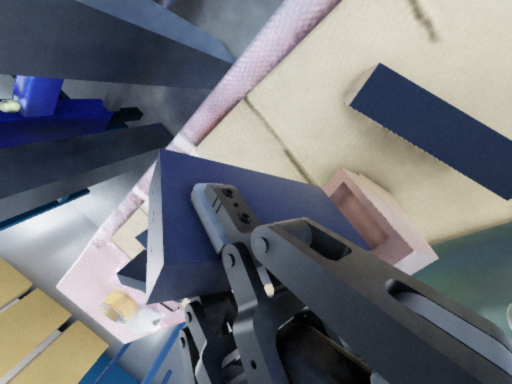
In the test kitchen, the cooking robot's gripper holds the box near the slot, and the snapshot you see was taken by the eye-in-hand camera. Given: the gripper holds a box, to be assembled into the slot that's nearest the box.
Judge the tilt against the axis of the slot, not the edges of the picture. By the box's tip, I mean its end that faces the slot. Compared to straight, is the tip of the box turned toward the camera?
No
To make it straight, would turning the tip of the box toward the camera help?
Yes
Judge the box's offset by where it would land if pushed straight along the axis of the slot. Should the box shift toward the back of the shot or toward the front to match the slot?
Toward the back
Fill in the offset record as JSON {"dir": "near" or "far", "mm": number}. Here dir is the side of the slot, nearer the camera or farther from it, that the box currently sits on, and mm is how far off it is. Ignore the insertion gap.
{"dir": "near", "mm": 6}
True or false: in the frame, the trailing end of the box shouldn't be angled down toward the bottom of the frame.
True
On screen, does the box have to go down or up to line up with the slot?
Up
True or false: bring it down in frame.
False
